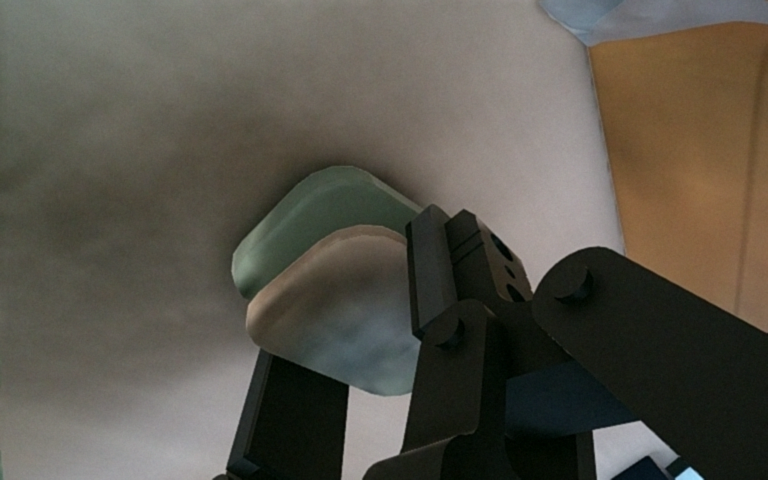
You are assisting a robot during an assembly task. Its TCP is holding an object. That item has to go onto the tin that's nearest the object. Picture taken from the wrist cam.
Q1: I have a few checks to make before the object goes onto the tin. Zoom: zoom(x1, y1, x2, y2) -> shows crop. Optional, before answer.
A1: zoom(180, 60, 600, 480)
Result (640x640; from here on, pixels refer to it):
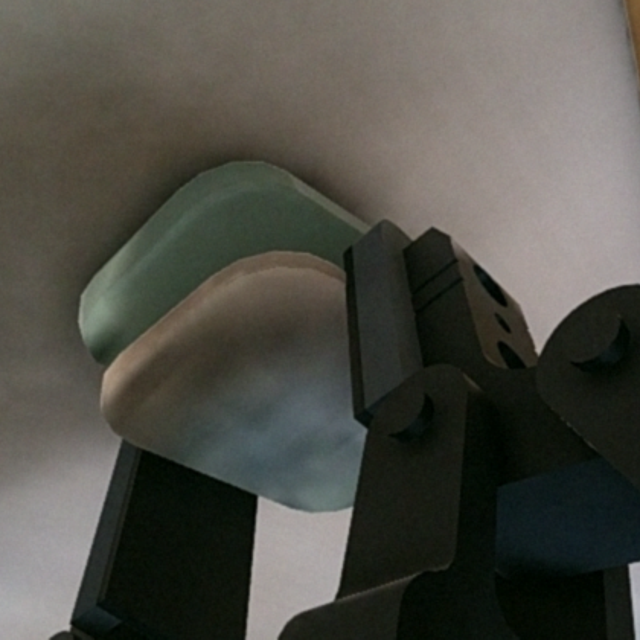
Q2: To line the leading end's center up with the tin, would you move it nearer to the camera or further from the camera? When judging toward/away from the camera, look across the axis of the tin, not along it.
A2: Nearer
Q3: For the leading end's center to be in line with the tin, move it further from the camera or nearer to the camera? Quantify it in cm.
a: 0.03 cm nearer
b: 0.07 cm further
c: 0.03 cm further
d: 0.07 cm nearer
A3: d
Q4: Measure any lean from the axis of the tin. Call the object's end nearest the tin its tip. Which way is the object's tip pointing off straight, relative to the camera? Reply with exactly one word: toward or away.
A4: away
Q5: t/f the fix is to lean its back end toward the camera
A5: false
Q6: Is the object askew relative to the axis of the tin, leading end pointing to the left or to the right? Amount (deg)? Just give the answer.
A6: Right, 9 degrees
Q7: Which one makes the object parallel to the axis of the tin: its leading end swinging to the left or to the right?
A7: Left
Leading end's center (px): (304,389)
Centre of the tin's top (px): (274,322)
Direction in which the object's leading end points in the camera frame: [-0.19, -0.67, 0.72]
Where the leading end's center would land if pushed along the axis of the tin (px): (275,325)
